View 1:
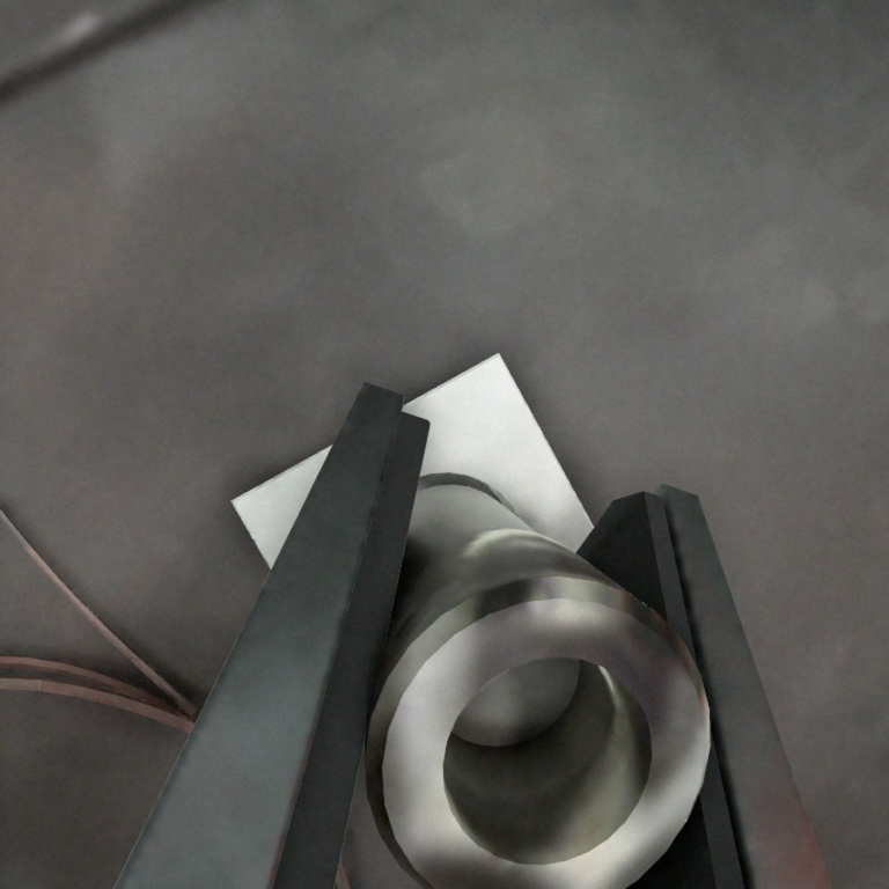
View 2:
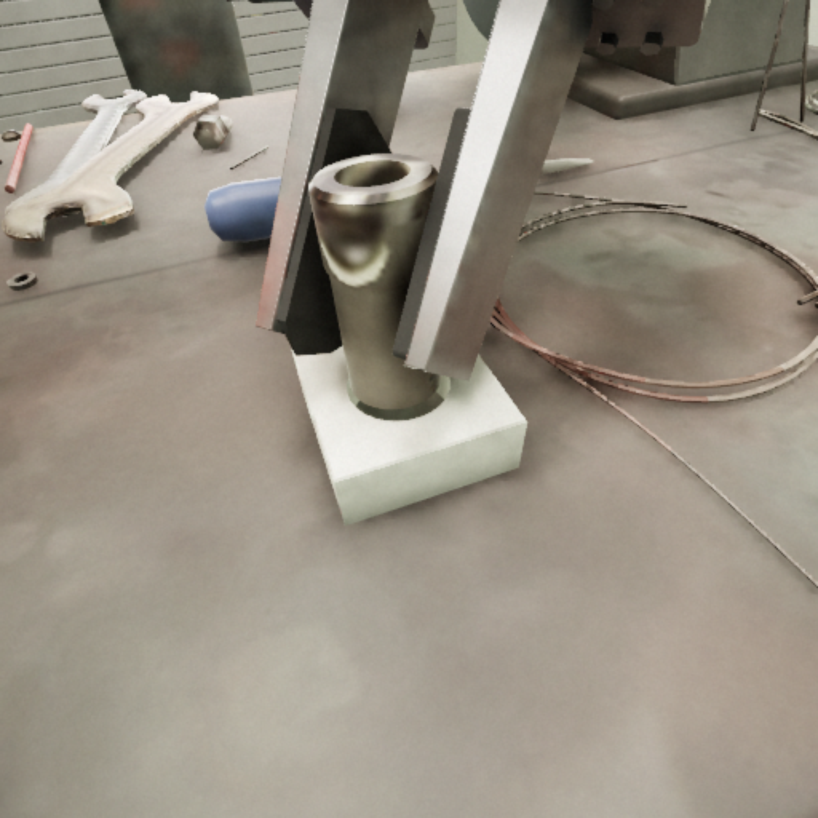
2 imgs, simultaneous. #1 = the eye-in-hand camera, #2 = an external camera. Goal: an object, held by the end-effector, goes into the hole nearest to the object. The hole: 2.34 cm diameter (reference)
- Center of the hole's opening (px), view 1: [444, 557]
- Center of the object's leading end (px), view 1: [449, 559]
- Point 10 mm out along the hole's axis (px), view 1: [452, 574]
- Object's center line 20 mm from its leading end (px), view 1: [478, 612]
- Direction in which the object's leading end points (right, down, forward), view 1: [-0.14, -0.07, 0.99]
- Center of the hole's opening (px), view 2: [398, 382]
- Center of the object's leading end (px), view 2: [395, 378]
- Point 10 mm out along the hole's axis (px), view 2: [395, 348]
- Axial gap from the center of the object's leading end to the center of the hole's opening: 1.3 mm
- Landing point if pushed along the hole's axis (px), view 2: [396, 382]
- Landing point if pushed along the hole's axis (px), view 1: [448, 557]
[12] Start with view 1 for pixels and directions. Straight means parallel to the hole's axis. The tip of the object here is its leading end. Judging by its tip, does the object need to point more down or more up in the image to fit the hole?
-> down
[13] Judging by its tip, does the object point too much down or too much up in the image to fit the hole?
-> up
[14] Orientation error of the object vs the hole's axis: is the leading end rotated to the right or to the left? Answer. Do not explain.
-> Left
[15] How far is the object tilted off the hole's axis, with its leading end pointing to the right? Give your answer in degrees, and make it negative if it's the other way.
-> -3
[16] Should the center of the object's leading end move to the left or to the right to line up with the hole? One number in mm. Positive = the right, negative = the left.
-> -0.5
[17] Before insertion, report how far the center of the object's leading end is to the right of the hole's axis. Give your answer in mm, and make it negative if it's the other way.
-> 0.5
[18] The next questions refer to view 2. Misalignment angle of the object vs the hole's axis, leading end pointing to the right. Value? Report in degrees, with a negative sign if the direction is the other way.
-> 2
